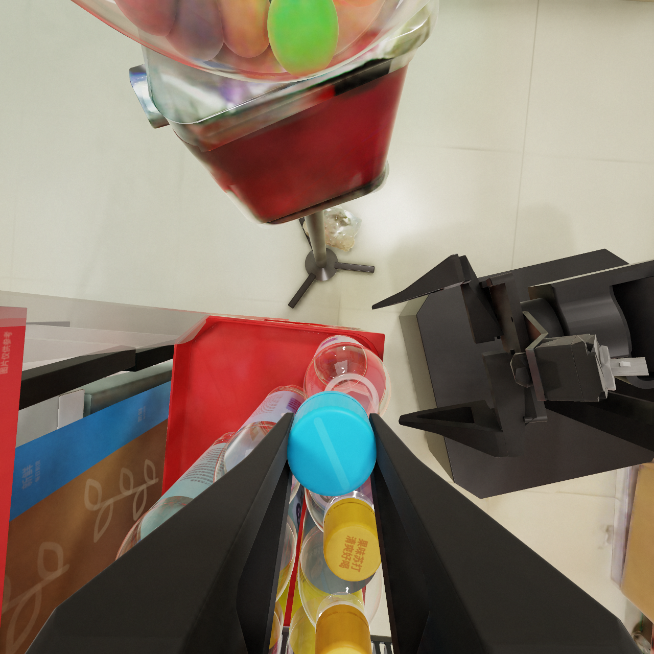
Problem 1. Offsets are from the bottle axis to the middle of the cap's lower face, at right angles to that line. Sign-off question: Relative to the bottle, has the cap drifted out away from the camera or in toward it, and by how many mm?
In toward the camera, 4.7 mm
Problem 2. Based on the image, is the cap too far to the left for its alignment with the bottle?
Yes
